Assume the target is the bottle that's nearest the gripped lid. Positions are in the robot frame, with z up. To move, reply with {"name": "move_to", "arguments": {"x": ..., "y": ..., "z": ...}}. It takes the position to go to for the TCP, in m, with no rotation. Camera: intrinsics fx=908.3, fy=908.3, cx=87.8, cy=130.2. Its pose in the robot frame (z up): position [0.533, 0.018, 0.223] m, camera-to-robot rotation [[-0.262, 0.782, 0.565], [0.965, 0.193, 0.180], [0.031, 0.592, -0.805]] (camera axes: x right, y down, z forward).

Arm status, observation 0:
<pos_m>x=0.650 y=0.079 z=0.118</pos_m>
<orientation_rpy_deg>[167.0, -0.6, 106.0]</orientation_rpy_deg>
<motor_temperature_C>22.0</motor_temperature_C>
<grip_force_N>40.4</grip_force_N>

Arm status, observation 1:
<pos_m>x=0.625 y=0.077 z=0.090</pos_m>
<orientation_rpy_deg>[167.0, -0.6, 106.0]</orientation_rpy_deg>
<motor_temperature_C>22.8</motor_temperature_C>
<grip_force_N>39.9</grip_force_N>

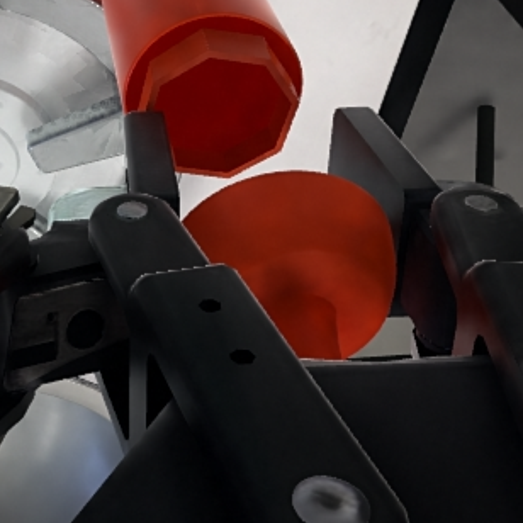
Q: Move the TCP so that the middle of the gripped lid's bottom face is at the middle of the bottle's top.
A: {"name": "move_to", "arguments": {"x": 0.623, "y": 0.072, "z": 0.058}}
